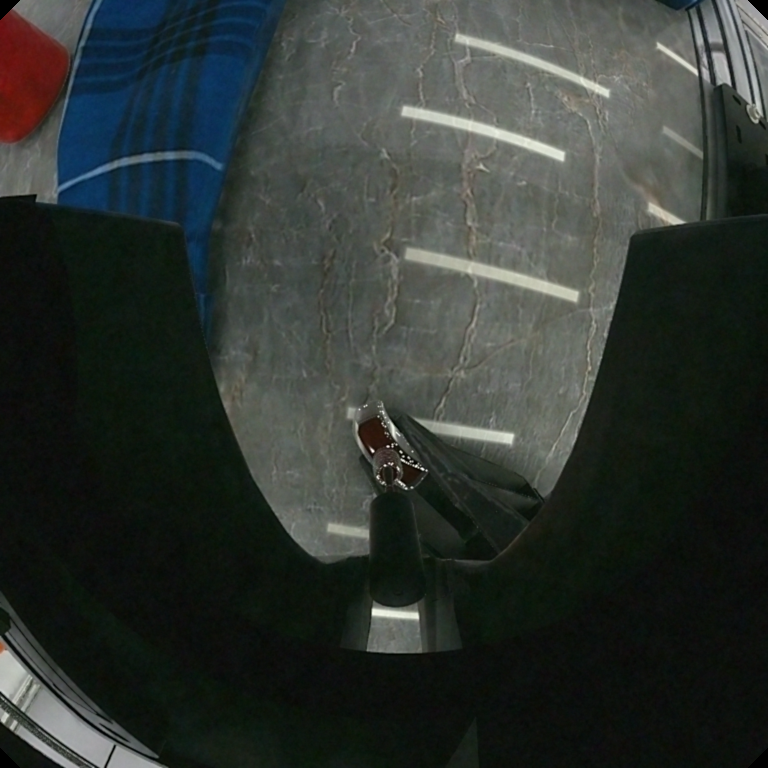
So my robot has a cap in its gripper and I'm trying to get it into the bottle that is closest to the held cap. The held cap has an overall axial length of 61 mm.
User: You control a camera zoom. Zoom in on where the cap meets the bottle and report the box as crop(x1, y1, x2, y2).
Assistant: crop(350, 430, 450, 530)
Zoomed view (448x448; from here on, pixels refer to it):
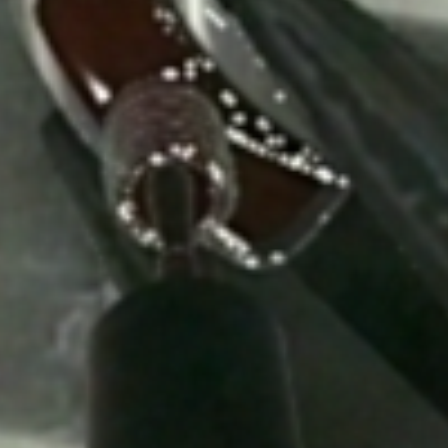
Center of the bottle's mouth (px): (171, 198)
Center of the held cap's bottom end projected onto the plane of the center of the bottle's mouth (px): (167, 167)
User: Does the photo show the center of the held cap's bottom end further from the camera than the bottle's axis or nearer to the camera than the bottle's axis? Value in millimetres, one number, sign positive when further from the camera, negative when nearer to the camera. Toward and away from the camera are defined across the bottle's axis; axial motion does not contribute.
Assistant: -3.2
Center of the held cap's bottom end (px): (168, 177)
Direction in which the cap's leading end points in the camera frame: [-0.04, -0.34, 0.94]
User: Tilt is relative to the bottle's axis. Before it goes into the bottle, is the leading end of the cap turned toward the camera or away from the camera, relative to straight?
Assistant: toward
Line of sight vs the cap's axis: 33°
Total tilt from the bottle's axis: 5°
